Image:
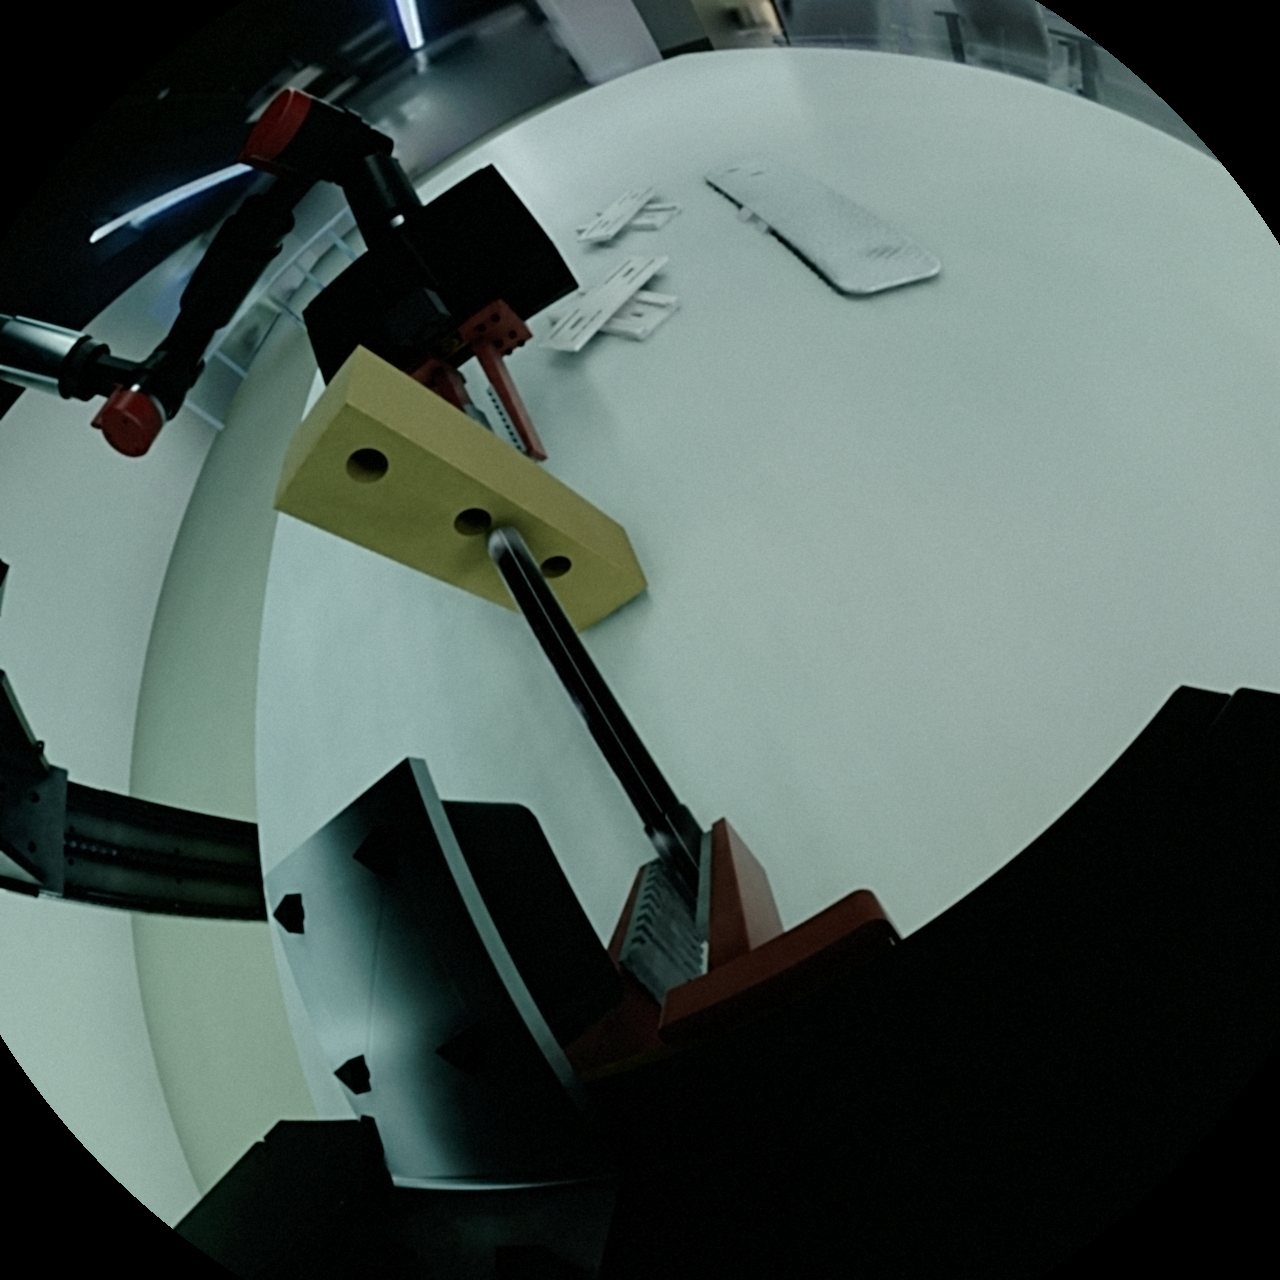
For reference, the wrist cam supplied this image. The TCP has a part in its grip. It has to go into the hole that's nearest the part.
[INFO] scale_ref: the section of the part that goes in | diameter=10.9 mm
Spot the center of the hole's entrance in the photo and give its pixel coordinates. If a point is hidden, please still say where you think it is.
(472, 522)

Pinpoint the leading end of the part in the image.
(500, 536)

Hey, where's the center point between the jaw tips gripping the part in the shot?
(702, 872)

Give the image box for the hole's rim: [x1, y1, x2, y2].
[453, 508, 491, 536]

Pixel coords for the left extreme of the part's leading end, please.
(484, 543)

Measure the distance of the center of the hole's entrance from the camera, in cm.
16.4 cm

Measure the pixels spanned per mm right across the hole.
3.2

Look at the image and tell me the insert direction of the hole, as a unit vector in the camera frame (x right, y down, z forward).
[-0.31, -0.82, 0.48]

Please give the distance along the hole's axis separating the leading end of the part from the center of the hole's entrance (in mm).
4 mm

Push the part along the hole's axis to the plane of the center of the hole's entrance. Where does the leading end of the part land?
(498, 528)

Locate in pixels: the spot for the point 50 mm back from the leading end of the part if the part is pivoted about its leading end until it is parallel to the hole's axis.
(532, 674)

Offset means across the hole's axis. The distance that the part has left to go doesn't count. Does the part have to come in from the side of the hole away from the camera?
Yes

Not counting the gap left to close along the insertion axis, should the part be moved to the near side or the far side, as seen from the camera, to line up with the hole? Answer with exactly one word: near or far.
near

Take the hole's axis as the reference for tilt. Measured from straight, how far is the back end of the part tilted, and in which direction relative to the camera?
3.9°, away from the camera

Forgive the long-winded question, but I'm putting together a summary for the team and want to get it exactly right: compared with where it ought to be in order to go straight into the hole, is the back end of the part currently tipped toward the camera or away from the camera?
Away

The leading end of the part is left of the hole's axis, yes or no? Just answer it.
No

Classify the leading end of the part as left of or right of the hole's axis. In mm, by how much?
Right, 8 mm
